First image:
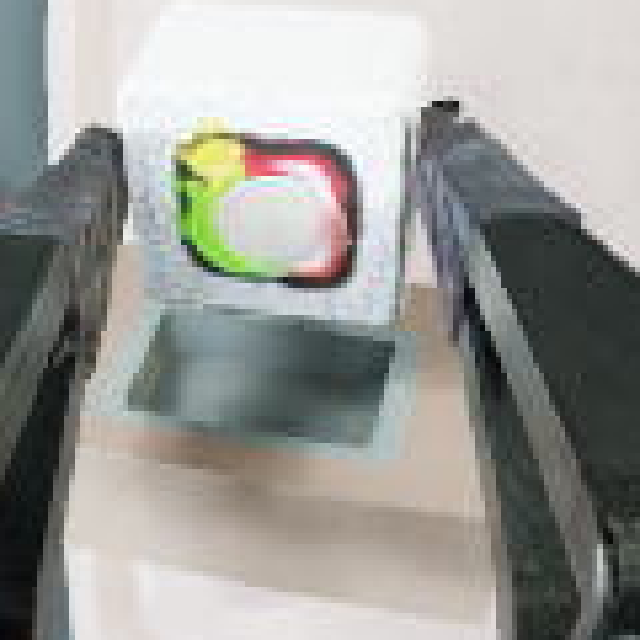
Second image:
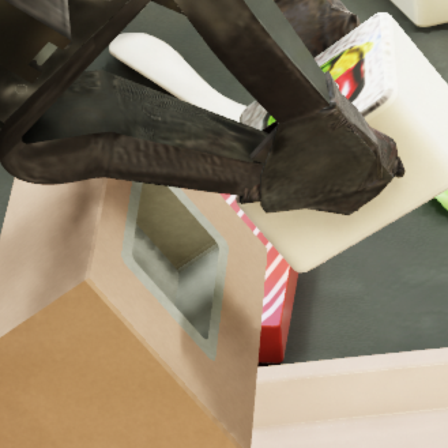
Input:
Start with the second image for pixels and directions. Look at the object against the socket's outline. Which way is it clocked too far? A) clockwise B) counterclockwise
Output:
B
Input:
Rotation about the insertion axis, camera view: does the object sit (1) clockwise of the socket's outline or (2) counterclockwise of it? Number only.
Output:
2
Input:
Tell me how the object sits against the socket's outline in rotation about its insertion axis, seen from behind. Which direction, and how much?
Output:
Counterclockwise, 2.4 degrees
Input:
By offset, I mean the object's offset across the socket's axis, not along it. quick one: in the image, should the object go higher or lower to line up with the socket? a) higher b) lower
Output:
a
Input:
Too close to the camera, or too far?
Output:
Too close.
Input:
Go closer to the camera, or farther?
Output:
Farther.
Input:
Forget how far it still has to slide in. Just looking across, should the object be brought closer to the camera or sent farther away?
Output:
farther away
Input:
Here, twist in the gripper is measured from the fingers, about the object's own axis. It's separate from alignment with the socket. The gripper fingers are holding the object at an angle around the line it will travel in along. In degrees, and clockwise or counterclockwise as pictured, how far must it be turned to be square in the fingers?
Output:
10.6 degrees, counterclockwise
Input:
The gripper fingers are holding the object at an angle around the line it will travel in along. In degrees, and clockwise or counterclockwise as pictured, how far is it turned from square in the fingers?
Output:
10.6 degrees, clockwise
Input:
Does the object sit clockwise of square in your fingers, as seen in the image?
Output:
Yes
